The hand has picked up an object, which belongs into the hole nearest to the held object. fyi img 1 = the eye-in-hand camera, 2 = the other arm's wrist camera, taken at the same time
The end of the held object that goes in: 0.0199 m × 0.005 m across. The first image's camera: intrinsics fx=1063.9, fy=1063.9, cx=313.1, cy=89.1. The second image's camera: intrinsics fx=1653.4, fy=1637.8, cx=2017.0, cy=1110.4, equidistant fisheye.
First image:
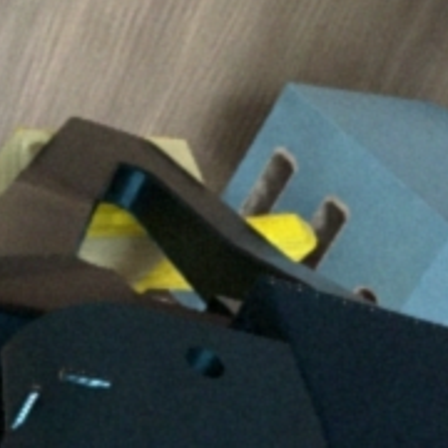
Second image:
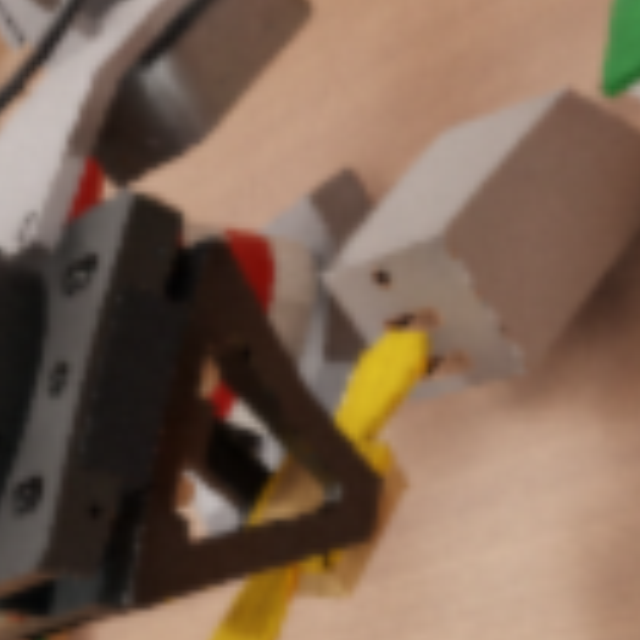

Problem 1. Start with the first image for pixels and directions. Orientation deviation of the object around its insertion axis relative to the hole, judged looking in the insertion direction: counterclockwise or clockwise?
clockwise
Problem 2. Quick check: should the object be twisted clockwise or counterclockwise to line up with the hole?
counterclockwise
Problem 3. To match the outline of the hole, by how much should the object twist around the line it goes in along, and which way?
Anticlockwise, 19°.
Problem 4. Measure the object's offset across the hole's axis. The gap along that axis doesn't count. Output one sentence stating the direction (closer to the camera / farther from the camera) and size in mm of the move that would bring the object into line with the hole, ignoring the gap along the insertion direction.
Move it 2 mm closer to the camera.
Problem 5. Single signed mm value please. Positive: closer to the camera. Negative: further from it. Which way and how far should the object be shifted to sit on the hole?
2
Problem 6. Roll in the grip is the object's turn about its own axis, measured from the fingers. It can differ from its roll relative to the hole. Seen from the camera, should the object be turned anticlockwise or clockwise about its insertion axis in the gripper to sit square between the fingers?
Anticlockwise
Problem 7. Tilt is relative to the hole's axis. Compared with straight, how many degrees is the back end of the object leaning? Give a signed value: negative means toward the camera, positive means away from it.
+4°
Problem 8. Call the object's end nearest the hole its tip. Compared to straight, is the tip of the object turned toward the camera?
Yes
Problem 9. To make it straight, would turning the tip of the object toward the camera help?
No
